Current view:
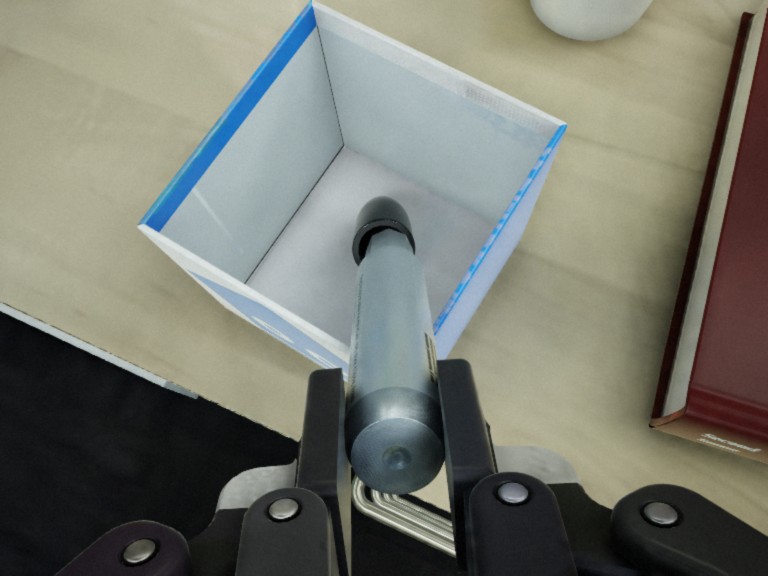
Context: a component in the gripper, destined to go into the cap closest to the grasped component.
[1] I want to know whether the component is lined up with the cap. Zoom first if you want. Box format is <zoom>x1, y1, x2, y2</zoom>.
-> <zoom>310, 170, 440, 300</zoom>
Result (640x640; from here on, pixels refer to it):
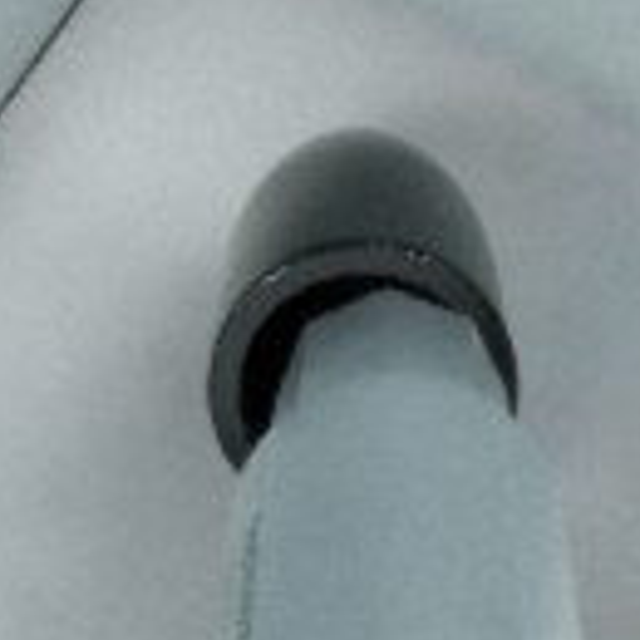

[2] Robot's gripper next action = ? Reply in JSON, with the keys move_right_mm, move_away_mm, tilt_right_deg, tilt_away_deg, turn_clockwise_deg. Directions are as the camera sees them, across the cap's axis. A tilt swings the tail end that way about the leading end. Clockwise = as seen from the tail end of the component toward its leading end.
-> {"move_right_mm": -1.9, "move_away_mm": -0.3, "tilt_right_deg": 1, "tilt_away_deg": -1, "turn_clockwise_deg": 0}
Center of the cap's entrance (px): (363, 393)
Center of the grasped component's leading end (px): (390, 399)
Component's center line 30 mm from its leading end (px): (394, 558)
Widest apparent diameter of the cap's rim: 252 px
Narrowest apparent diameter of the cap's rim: 237 px
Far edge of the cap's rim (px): (369, 512)
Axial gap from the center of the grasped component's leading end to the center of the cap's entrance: 0.6 mm
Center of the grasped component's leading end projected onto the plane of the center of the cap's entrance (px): (390, 396)
